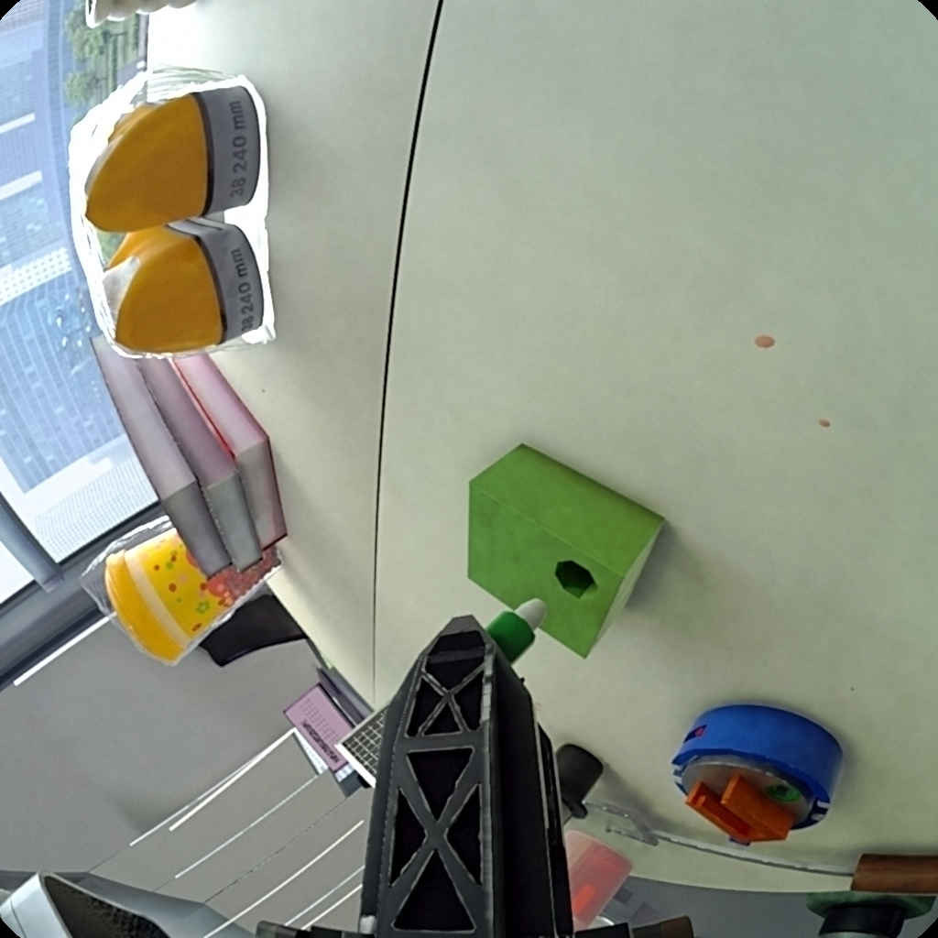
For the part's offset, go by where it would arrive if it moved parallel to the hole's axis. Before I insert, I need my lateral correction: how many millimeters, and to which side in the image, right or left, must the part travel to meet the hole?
2.5 mm, right

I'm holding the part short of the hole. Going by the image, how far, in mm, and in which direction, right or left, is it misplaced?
2.5 mm, left

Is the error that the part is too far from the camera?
Yes

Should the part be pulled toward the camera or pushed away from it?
pulled

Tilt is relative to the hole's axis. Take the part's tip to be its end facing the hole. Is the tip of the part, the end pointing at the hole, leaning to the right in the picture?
Yes
